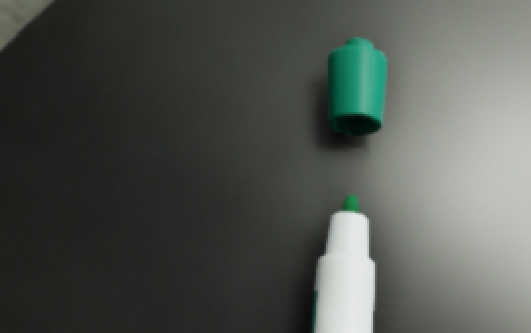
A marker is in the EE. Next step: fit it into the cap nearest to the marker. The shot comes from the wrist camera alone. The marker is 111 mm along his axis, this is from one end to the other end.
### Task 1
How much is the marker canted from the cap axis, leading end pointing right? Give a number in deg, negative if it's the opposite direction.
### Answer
1

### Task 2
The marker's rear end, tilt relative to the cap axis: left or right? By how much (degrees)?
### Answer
Left, 1°

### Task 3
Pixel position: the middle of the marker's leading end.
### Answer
[351, 196]

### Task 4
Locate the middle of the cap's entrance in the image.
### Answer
[355, 125]

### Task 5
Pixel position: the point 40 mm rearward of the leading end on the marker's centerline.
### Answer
[342, 323]

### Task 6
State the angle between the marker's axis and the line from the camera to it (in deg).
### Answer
69°

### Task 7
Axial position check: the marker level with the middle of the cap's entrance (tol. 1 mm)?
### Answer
No

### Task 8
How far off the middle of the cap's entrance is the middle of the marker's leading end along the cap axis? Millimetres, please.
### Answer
23.9 mm

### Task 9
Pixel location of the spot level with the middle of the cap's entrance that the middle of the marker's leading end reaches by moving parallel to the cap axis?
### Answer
[355, 124]

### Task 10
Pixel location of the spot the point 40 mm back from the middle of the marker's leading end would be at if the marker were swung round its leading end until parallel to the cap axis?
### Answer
[344, 323]

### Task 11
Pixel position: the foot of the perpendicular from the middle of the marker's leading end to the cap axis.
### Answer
[351, 196]
